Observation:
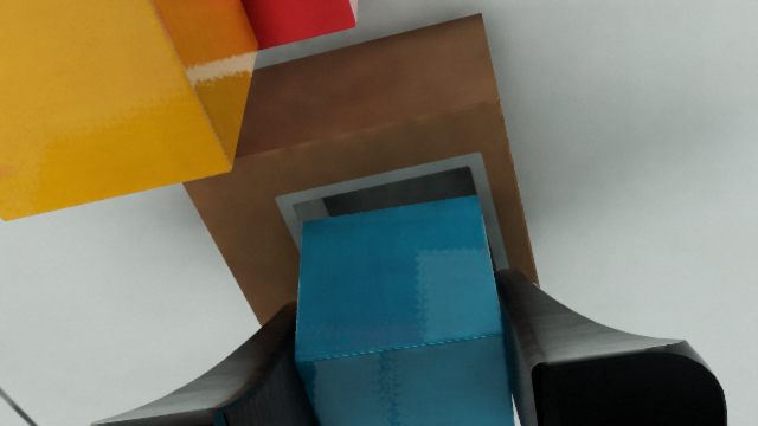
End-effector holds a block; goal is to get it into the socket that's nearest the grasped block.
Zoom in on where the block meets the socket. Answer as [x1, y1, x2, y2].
[210, 6, 630, 426]
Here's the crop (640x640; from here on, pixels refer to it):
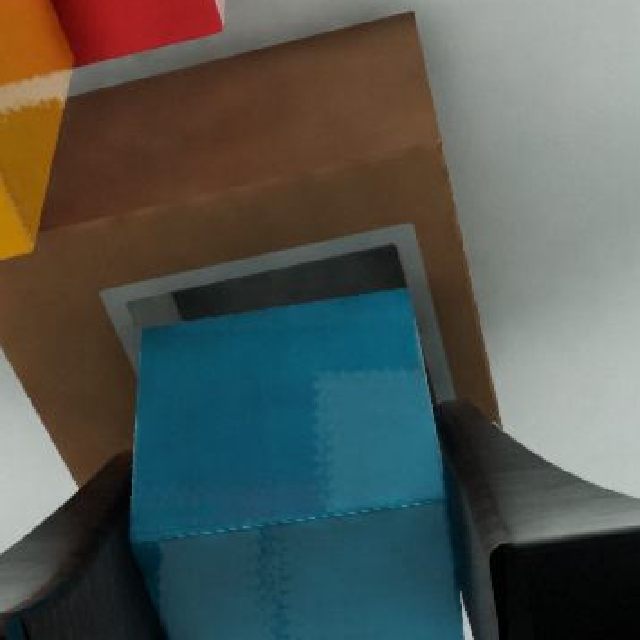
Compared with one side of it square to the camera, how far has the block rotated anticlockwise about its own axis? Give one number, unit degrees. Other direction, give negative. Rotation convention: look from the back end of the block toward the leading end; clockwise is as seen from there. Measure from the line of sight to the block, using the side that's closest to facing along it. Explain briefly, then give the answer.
Across its leading end, its midline runs from (169, 418) to (421, 381)
Square to the camera, that would run from (167, 409) to (422, 390)
So it's rolled about 6° anticlockwise
Answer: +6
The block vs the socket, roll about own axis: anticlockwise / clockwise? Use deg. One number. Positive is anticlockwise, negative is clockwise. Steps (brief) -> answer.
Across its leading end, its midline runs from (169, 418) to (421, 381)
Matched to the socket, that would run from (172, 426) to (419, 373)
So it's rolled about 5° clockwise
Answer: -5
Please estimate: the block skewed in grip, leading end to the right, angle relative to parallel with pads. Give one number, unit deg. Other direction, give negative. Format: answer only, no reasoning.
0
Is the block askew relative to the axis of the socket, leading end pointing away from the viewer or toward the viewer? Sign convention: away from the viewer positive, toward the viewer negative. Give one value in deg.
-1
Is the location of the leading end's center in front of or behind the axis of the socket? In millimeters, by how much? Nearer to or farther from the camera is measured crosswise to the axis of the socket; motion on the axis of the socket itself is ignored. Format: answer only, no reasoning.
3.5 mm behind
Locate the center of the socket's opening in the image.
(292, 372)
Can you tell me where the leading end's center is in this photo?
(294, 400)
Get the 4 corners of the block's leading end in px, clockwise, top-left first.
(140, 326), (409, 285), (432, 465), (195, 498)
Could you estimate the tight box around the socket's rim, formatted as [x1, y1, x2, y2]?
[124, 242, 445, 481]
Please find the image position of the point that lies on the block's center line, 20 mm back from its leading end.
(301, 500)
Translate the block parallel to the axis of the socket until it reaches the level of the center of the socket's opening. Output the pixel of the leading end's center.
(294, 388)
